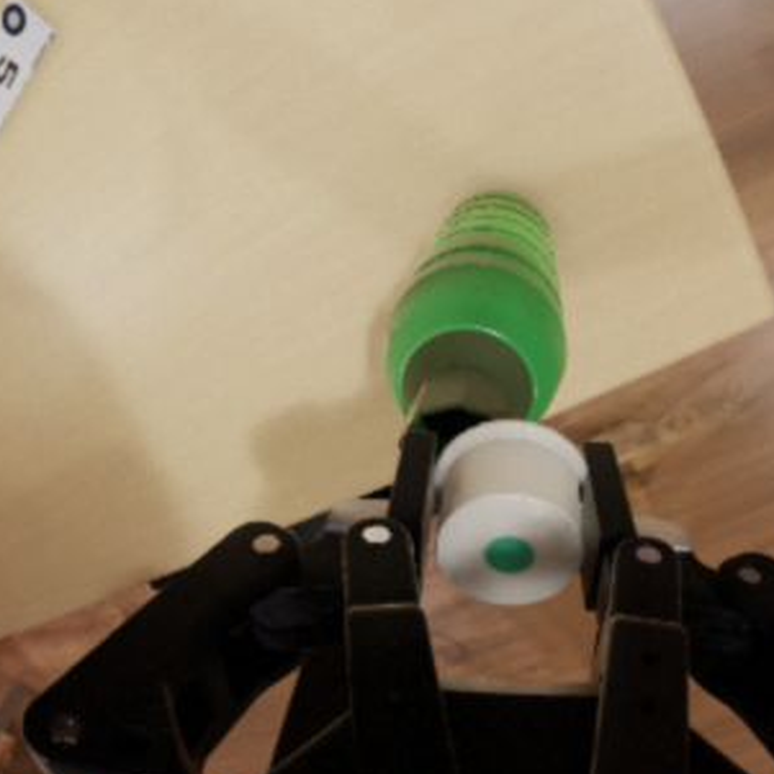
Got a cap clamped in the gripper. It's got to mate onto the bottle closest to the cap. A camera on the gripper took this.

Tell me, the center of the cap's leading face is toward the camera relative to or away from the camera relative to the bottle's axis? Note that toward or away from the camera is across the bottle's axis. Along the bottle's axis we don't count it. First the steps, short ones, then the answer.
Leading end at (511, 486), bottle at (455, 452)
Gap along the axis ≈ 18.1 mm
Pushed straight on, it lands at (514, 445)
Its miss has a component of 15.1 px toward the camera
Scale that way ≈ 3.39 px/mm
Offset = 15.1 / 3.39 = 4.5 mm
Answer: Toward

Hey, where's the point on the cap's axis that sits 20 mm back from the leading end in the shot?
(509, 544)

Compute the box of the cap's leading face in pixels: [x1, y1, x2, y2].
[433, 418, 590, 545]

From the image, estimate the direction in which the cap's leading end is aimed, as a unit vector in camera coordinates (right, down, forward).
[-0.03, -0.43, 0.90]

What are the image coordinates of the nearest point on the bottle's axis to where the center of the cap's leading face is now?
(447, 493)

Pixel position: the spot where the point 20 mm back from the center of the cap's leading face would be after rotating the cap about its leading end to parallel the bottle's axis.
(508, 541)
